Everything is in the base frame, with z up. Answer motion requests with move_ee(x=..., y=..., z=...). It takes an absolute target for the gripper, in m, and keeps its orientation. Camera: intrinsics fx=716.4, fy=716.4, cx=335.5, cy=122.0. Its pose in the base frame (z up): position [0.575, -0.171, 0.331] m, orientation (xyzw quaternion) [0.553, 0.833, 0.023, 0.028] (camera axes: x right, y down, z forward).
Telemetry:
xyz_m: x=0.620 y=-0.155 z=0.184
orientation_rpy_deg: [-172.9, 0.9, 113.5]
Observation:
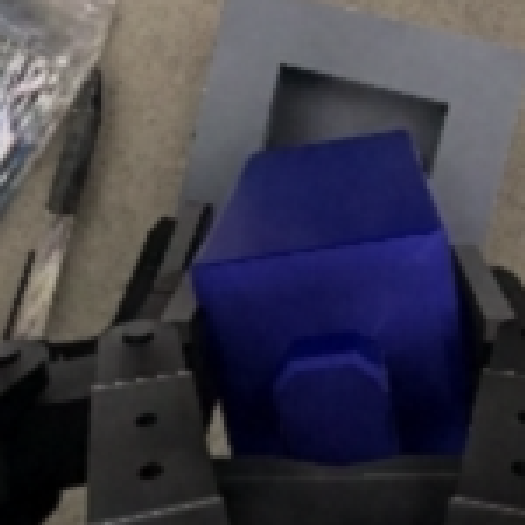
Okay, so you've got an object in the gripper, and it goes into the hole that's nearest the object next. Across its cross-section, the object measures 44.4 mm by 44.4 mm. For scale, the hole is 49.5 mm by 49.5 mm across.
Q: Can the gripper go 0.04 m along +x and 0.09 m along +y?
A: move_ee(x=0.660, y=-0.065, z=0.184)

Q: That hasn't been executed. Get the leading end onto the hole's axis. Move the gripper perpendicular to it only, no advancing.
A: move_ee(x=0.608, y=-0.159, z=0.184)
